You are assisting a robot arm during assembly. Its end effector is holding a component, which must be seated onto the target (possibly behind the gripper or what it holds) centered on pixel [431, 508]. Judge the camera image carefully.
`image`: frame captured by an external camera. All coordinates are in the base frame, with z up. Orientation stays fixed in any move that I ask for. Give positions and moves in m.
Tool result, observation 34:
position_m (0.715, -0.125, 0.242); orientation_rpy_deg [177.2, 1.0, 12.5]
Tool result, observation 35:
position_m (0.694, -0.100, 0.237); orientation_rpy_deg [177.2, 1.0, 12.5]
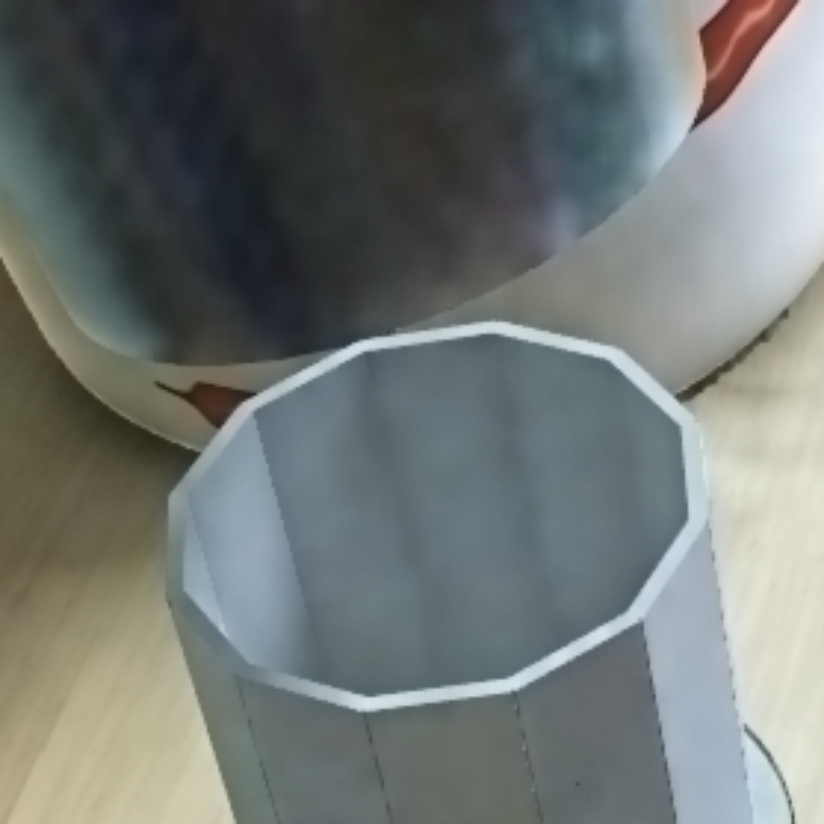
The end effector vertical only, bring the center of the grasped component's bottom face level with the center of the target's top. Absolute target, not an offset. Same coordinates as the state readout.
(0.694, -0.100, 0.208)

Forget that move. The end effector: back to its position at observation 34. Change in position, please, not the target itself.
(0.021, -0.025, 0.005)

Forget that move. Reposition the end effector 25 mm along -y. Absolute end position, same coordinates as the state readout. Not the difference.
(0.694, -0.125, 0.237)
